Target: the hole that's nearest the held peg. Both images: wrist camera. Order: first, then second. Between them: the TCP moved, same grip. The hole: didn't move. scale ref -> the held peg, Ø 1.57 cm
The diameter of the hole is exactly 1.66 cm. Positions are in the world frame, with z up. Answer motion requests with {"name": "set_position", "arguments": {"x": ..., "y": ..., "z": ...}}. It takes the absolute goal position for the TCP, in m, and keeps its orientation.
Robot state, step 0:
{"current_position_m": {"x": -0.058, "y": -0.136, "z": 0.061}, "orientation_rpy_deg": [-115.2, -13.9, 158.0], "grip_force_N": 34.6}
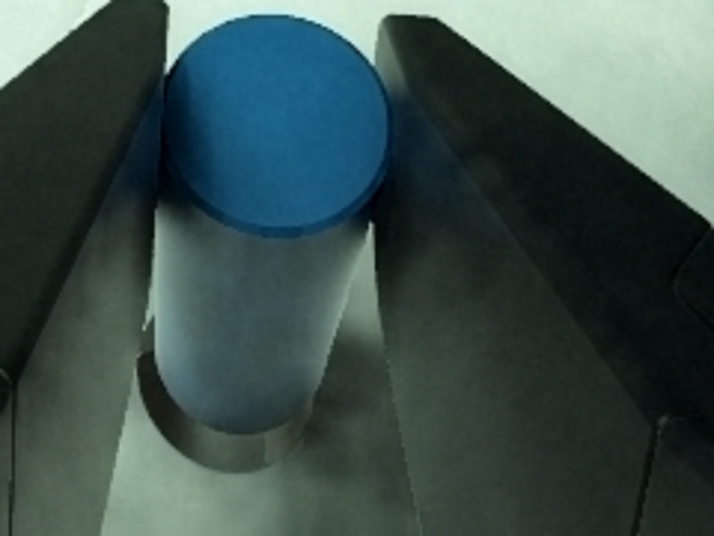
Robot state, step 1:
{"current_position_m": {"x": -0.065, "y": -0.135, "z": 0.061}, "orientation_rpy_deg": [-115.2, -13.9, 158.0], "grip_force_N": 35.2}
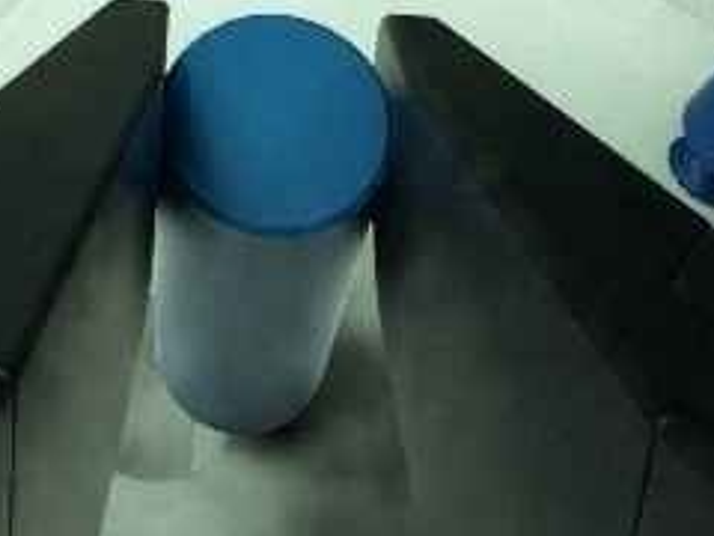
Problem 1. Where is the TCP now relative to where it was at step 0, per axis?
{"x": -0.007, "y": 0.001, "z": 0.000}
